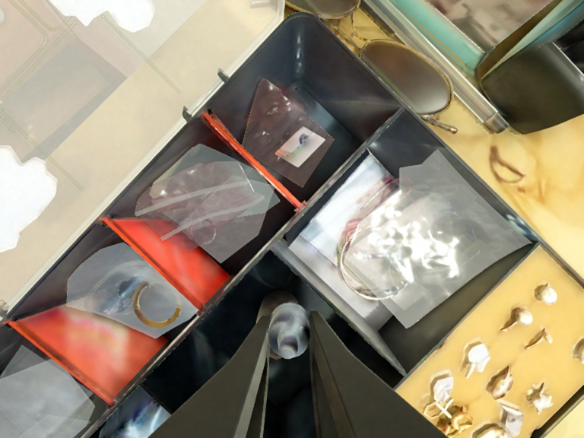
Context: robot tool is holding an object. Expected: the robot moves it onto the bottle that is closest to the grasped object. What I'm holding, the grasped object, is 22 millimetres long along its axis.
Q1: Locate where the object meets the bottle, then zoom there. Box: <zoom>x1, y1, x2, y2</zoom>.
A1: <zoom>210, 250, 350, 390</zoom>
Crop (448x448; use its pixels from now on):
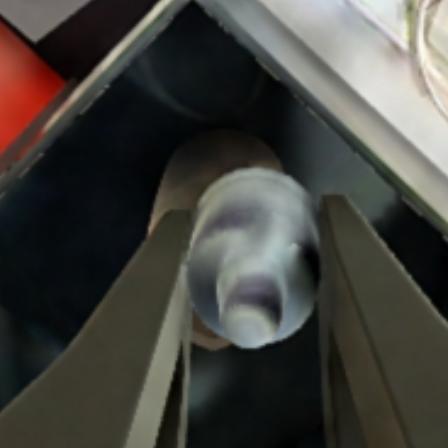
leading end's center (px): [257, 231]
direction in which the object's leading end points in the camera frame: [0.02, -0.04, 1.00]
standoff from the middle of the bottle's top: 1 mm
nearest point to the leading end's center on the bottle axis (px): [213, 305]
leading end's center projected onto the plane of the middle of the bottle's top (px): [257, 228]
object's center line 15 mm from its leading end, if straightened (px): [256, 290]
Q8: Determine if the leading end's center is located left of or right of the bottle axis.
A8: right
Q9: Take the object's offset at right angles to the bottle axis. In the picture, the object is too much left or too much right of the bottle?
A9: Too much right
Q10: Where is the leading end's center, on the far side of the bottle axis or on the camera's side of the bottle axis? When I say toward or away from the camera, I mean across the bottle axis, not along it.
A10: camera's side
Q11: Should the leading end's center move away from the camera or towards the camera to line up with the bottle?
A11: away
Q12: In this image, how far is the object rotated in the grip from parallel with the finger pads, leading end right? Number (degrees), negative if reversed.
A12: +2
